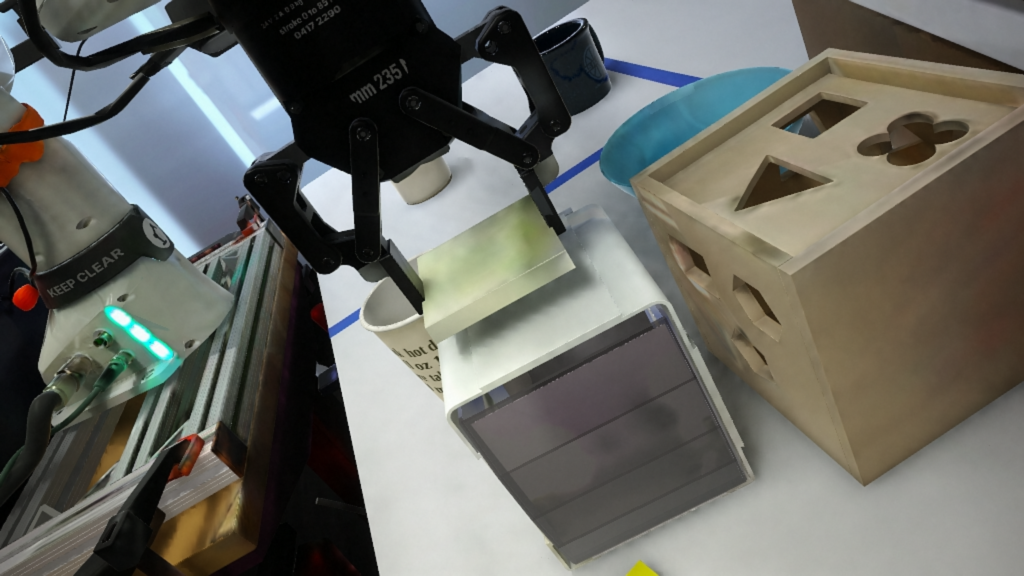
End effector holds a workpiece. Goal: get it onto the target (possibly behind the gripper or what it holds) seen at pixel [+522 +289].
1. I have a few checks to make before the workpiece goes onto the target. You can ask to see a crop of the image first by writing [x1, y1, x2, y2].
[350, 160, 710, 520]
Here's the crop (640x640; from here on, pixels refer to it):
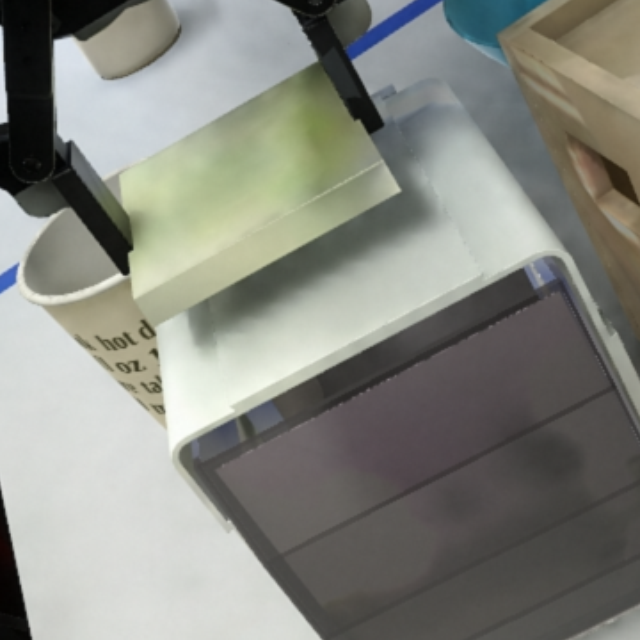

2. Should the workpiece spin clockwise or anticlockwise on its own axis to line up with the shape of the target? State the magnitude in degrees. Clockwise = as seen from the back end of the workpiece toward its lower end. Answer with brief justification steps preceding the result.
Across its lower end, its midline runs from (144, 259) to (366, 130)
Matched to the target, that would run from (144, 258) to (366, 131)
So it's rolled about 1° anticlockwise
So: 1° clockwise

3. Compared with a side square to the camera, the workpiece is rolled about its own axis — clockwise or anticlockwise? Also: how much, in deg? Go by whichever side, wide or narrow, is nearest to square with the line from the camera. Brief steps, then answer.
Across its lower end, its midline runs from (144, 259) to (366, 130)
Square to the camera, that would run from (145, 266) to (361, 125)
So it's rolled about 7° clockwise
So: 7° clockwise

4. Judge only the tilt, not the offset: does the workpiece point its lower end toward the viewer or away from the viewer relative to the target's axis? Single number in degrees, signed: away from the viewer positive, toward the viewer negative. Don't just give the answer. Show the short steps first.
If it were straight, the workpiece would be seen about 62° from end-on
It's seen about 64° from end-on
Its back end leans 64 - 62 = 2° away from the viewer, so its lower end points toward the viewer
So: -2

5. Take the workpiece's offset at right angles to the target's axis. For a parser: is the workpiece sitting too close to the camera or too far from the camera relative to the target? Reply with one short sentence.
It is too far from the camera.

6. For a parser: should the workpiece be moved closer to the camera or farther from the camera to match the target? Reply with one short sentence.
It should be moved closer to the camera.

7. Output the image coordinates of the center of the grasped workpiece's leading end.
(254, 195)

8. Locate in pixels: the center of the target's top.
(306, 229)

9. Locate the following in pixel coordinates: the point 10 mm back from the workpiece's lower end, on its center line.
(236, 169)

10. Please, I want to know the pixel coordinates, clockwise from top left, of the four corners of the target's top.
(175, 198), (376, 86), (485, 272), (214, 416)

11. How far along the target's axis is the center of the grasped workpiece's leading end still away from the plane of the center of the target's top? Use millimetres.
15.7 mm
